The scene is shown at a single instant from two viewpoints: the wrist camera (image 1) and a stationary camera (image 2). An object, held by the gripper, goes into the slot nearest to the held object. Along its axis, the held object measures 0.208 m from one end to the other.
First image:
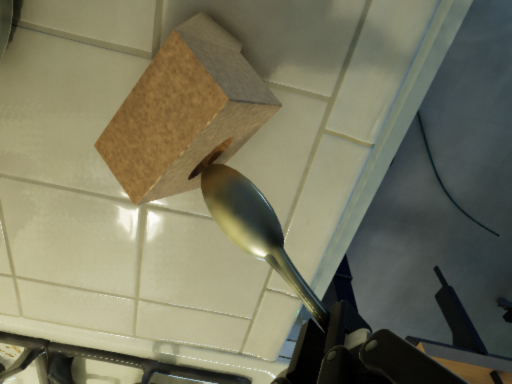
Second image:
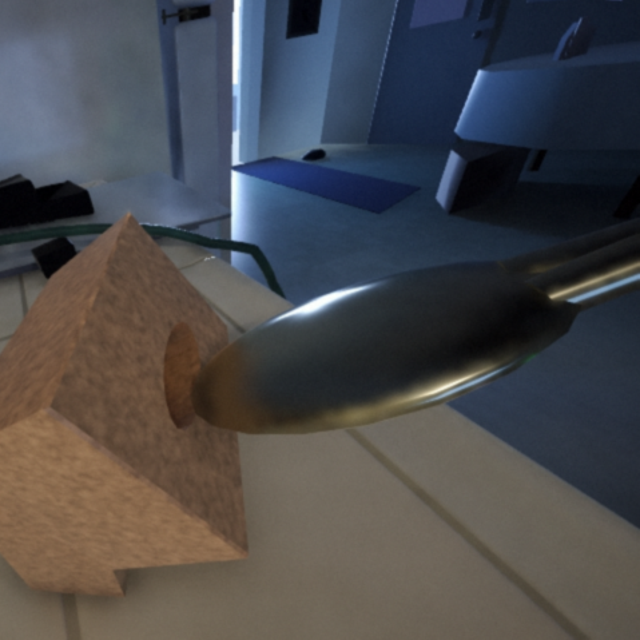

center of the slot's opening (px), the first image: x=210, y=159
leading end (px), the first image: x=205, y=167
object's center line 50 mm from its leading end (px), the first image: x=265, y=243
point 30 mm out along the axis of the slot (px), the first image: x=245, y=206
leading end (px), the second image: x=190, y=397
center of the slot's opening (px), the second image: x=183, y=368
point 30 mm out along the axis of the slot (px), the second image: x=312, y=310
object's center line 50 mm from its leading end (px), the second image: x=475, y=301
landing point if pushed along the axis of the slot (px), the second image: x=189, y=397
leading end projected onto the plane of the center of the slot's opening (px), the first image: x=205, y=166
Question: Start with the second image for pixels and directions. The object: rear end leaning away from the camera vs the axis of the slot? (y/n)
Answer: yes
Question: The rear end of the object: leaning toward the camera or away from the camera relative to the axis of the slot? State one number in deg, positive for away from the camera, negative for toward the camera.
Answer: 2
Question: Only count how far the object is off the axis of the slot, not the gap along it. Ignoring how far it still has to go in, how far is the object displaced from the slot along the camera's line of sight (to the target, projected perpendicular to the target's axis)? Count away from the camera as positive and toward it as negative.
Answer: -3.3 mm
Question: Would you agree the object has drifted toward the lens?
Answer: Yes
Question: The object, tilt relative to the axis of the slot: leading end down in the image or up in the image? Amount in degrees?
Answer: up, 2°
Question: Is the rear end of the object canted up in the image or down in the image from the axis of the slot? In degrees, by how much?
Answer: down, 2°
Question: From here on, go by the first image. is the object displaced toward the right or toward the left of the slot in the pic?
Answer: toward the left
